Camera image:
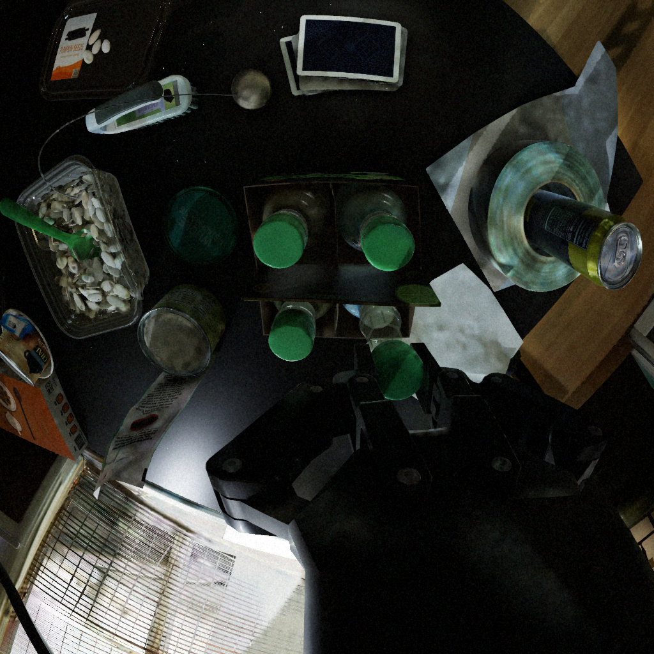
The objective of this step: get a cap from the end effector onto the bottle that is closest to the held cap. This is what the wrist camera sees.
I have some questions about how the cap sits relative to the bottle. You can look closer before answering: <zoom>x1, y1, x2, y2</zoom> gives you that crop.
<zoom>330, 290, 440, 400</zoom>
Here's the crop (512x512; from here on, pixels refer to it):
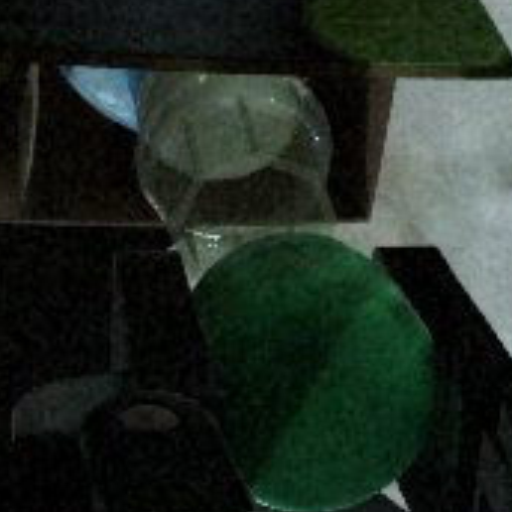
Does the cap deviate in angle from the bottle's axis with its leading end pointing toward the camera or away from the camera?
Away
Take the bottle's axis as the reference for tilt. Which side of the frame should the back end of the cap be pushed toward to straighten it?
Left
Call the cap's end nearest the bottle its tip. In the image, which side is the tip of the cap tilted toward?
Left
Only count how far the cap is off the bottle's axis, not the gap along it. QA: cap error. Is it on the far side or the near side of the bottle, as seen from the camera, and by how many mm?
Far side, 1.8 mm
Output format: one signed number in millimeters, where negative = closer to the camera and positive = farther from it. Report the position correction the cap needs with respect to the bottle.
-1.8
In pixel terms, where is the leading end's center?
(288, 341)
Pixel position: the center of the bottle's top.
(253, 226)
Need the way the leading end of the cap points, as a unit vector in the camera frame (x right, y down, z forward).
[0.00, -0.22, 0.98]
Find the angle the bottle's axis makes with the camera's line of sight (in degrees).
33
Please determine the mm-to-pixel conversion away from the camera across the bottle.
6.9
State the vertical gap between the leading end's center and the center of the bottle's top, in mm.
21.2
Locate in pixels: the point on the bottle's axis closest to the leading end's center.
(280, 330)
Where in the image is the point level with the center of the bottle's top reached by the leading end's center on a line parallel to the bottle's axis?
(261, 237)
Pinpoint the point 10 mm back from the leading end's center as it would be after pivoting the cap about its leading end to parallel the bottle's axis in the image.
(302, 398)
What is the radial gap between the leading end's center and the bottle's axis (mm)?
1.9
